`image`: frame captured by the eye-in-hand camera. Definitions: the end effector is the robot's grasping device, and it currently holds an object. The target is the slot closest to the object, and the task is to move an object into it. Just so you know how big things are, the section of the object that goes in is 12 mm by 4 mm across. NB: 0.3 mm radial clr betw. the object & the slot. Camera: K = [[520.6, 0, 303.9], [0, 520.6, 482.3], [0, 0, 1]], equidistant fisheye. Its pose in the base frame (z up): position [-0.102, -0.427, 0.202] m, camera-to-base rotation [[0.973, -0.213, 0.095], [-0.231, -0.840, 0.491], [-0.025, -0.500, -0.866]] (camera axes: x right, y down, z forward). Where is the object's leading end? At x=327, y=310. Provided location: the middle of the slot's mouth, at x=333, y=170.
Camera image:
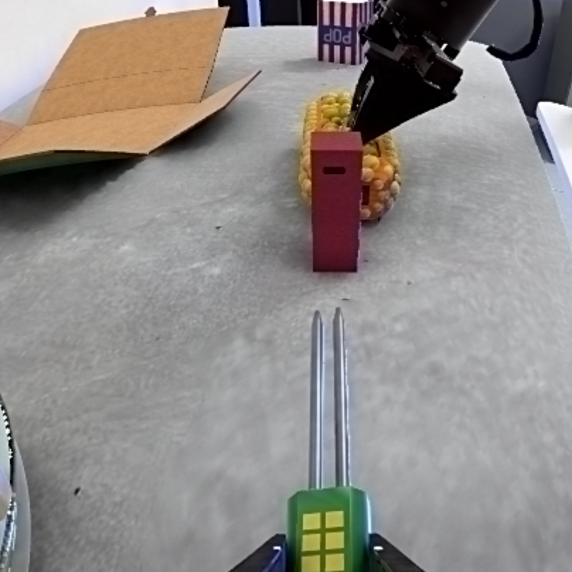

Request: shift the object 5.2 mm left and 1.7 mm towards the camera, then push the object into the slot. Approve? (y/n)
No. That move goes the wrong way. Roll the object 12 degrees clockwise, as seen from its back end. Shift the object 5.2 mm right and 1.7 mm towards the camera. Then slide it straight in.

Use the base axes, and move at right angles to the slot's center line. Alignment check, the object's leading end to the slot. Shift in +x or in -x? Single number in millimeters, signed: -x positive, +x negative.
-5.0

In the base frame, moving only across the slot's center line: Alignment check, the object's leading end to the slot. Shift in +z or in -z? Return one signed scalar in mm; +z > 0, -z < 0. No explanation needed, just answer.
1.9

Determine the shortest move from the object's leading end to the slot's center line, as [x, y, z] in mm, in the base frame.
[5.0, -1.3, 1.9]

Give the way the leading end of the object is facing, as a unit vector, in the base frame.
[0.25, 0.97, -0.03]

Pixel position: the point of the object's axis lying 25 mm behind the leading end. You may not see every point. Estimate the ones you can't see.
x=328, y=355

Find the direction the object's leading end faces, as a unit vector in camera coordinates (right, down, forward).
[0.02, -0.85, 0.52]

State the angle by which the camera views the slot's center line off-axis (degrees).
26

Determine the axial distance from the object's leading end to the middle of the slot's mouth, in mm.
118.0

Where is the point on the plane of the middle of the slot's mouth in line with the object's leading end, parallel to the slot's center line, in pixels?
x=324, y=173

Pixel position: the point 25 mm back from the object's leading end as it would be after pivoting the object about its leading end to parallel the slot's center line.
x=328, y=357
